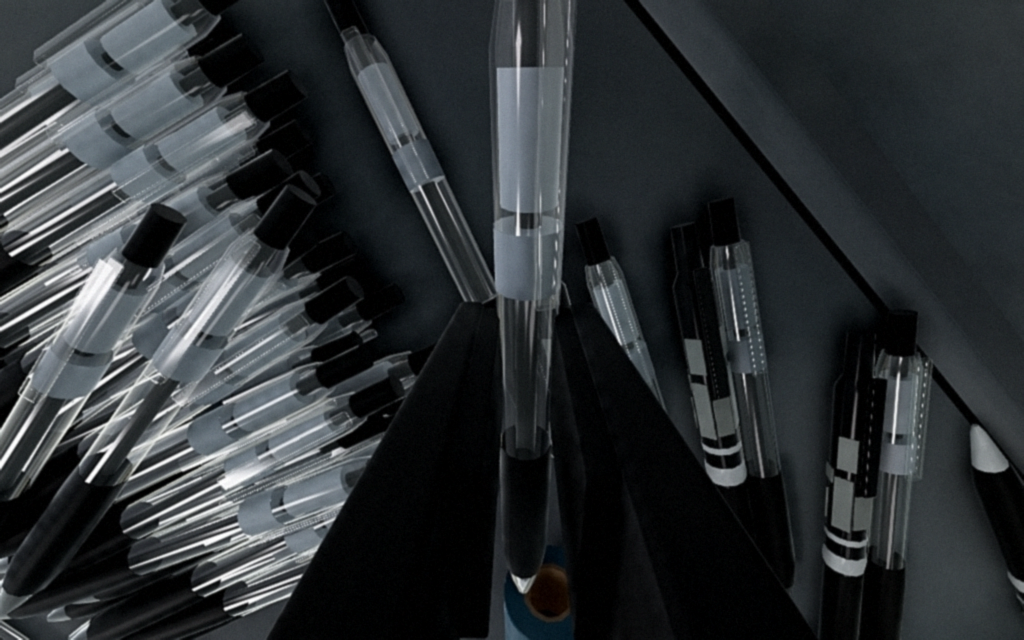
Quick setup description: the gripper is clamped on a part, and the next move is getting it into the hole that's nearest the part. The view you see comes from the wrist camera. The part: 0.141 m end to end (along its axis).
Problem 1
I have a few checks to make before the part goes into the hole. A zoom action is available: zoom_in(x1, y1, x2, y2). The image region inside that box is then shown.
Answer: zoom_in(450, 470, 620, 640)
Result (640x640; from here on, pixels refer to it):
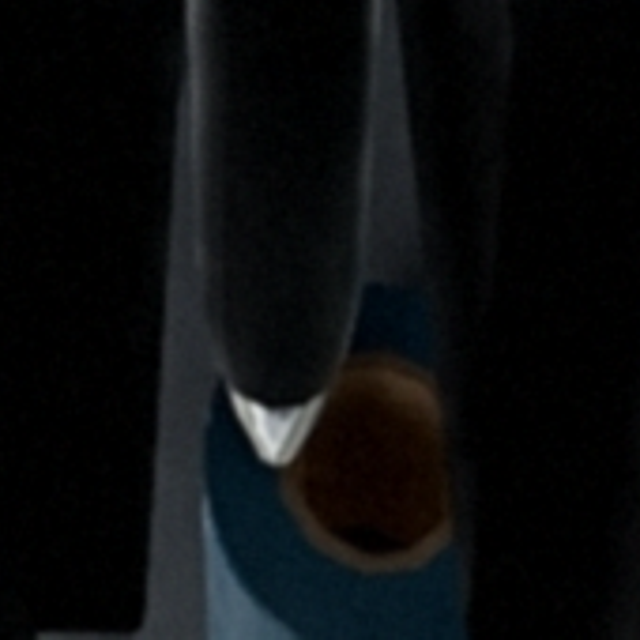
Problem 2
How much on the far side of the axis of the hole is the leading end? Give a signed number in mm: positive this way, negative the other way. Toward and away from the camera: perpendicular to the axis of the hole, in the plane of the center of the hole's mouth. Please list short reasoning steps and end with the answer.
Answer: Leading end at (277, 450), hole at (376, 456)
Gap along the axis ≈ 1.6 mm
Pushed straight in, it lands at (277, 459)
Its miss has a component of 15.6 px to the near side
Scale that way ≈ 15.06 px/mm
Offset = 15.6 / 15.06 = 1.0 mm
Answer: -1.0
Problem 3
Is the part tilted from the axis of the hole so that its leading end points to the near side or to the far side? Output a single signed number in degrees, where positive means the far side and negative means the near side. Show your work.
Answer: If it were straight, the part would be seen about 22° from end-on
It's seen about 27° from end-on
Its tail end leans 27 - 22 = 5° to the far side, so its leading end points to the near side
Answer: -5
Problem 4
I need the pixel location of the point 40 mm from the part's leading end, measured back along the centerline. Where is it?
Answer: (281, 93)
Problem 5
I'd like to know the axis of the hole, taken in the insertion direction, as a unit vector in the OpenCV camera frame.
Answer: [0.01, 0.82, 0.58]
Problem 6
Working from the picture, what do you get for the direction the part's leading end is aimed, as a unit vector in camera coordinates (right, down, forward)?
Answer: [0.01, 0.86, 0.51]
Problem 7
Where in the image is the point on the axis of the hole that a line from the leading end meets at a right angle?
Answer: (377, 446)
